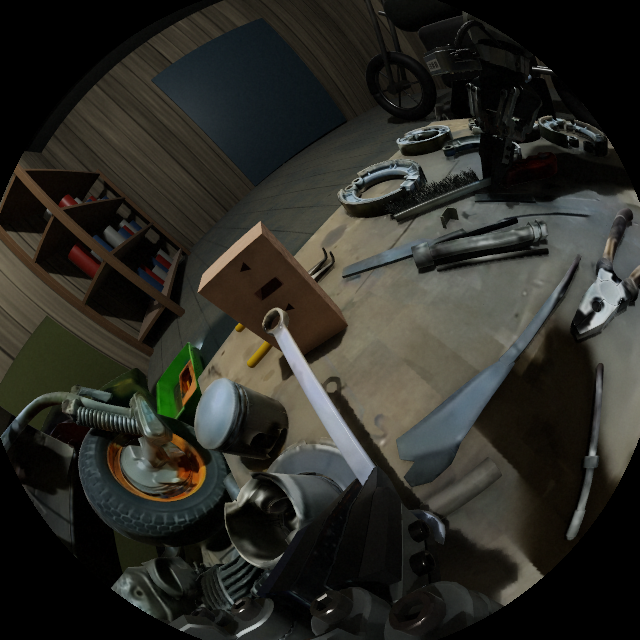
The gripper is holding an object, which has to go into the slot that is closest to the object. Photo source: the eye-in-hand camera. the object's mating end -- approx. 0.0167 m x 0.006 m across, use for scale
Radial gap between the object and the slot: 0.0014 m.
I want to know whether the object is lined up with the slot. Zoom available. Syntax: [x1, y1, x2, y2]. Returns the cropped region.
[180, 220, 370, 410]
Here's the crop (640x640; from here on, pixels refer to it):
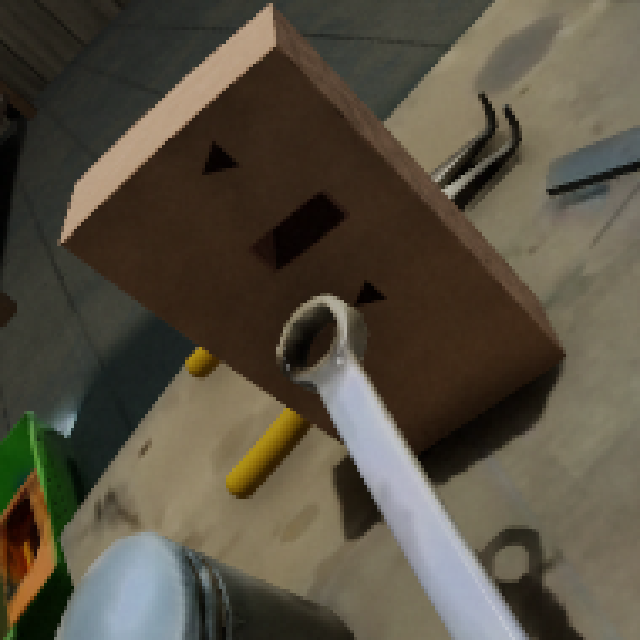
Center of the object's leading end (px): [306, 316]
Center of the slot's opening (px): [298, 232]
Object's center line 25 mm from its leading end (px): [357, 408]
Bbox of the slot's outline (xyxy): [250, 191, 347, 271]
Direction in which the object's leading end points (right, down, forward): [-0.46, -0.61, 0.64]
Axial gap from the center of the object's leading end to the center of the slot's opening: 26.1 mm
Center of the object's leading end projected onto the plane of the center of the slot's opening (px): [295, 235]
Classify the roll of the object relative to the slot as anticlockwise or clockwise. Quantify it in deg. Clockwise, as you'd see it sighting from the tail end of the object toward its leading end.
Anticlockwise, 3°
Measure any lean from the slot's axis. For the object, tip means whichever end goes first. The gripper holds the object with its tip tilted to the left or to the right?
The tip is tilted to the left.
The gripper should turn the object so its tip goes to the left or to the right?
So the tip goes to the right.
